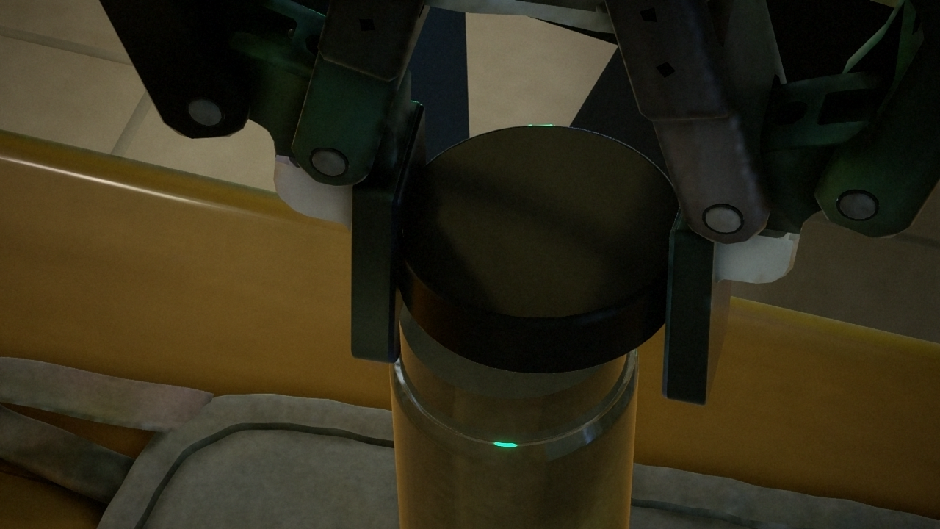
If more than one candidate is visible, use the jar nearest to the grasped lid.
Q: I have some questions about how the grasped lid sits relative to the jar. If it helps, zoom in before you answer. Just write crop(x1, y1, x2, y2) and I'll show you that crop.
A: crop(300, 0, 790, 490)
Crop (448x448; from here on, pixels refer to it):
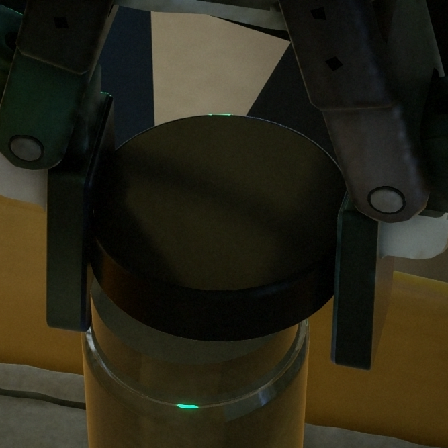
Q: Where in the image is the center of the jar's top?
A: (195, 278)
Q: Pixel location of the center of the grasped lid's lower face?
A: (219, 247)
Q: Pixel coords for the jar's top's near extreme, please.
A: (194, 364)
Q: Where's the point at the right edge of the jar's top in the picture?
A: (301, 279)
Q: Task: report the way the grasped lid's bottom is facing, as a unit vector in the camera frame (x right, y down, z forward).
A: [0.02, 0.71, 0.70]
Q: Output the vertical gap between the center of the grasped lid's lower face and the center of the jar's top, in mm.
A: 7.9 mm
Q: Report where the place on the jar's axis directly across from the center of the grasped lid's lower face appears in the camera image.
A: (195, 249)
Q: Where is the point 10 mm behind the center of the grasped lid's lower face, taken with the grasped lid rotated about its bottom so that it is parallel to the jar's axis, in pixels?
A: (220, 208)
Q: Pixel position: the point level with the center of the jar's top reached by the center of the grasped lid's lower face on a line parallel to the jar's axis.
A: (219, 276)
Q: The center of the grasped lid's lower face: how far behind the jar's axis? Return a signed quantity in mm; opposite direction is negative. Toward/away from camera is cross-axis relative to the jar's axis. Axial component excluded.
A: 0.5
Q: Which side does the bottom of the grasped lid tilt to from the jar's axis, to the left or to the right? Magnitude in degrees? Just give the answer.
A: right, 0.2°
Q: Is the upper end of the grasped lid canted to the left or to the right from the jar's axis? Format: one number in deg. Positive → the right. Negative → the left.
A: -0.2
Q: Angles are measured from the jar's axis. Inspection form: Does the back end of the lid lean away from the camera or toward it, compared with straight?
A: The back end leans 6.1° away from the camera.
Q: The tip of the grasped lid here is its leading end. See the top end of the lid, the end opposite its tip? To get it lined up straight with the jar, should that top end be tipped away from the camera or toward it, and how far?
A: Toward the camera, 6.1 degrees.
